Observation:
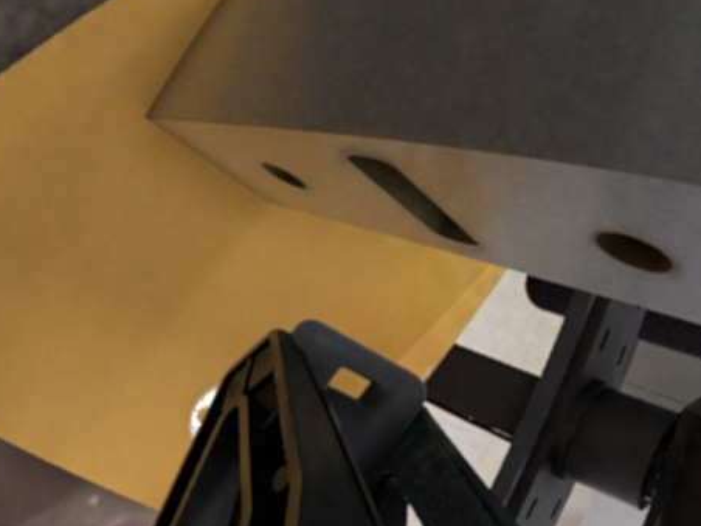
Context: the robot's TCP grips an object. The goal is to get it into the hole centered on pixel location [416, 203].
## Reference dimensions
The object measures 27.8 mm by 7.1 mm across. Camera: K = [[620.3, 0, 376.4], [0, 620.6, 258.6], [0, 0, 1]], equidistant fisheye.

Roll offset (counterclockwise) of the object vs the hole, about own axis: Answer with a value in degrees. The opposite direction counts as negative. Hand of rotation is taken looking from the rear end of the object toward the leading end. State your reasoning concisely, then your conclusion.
Across its leading end, its midline runs from (310, 317) to (428, 381)
Matched to the hole, that would run from (318, 327) to (419, 371)
So it's rolled about 14° counterclockwise
Final answer: 14

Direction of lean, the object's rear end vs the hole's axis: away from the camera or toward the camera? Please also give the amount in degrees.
Away, 14°

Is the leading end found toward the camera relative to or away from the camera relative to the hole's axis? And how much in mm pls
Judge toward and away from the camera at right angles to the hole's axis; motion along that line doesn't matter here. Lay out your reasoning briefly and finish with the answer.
Leading end at (374, 352), hole at (416, 203)
Gap along the axis ≈ 27.5 mm
Pushed straight in, it lands at (454, 188)
Its miss has a component of 30.1 px toward the camera
Scale that way ≈ 1.69 px/mm
Offset = 30.1 / 1.69 = 17.8 mm
Final answer: Toward, 17.8 mm

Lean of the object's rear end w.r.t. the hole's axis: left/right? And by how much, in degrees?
Left, 10°

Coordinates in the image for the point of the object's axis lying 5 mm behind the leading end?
(354, 378)

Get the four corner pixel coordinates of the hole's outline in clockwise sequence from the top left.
(339, 152), (387, 159), (484, 249), (439, 237)

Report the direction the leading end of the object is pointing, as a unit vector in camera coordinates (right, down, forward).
[0.59, -0.80, -0.09]

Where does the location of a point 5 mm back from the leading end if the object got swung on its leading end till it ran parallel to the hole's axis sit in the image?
(358, 382)

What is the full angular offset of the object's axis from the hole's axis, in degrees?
17°

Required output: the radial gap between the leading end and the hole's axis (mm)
18.3 mm
